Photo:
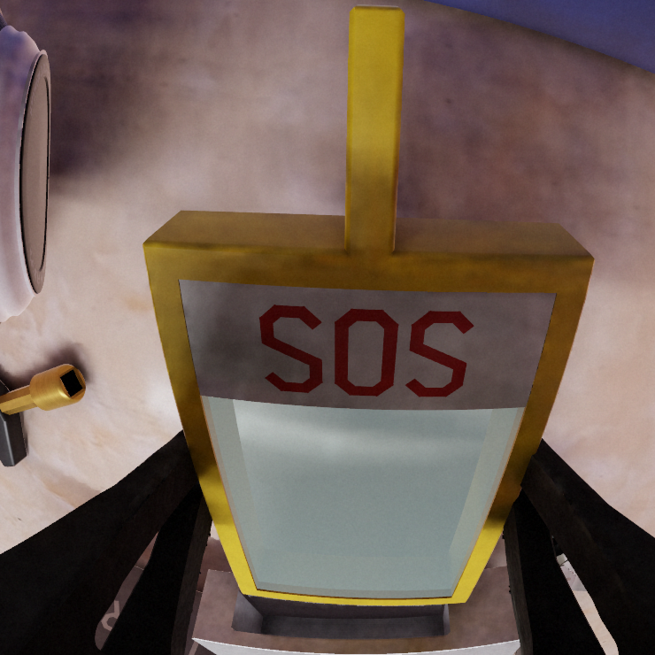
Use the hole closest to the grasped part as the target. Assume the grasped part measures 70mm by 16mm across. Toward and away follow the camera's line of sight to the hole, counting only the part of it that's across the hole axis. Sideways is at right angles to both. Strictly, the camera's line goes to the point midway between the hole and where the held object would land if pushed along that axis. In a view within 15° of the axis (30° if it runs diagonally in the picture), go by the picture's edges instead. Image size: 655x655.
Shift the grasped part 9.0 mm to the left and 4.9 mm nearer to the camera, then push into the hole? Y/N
No. Swing the grasped part's back end 8° to the left, pivoting on its leading end. Then make that move, and push it straight in.
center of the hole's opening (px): (338, 616)
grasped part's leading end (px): (354, 584)
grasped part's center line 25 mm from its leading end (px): (356, 550)
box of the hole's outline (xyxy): [230, 587, 450, 634]
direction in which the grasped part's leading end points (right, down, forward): [-0.03, 0.94, 0.34]
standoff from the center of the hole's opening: 12.1 mm
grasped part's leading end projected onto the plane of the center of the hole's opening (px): (358, 595)
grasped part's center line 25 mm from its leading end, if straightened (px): (344, 555)
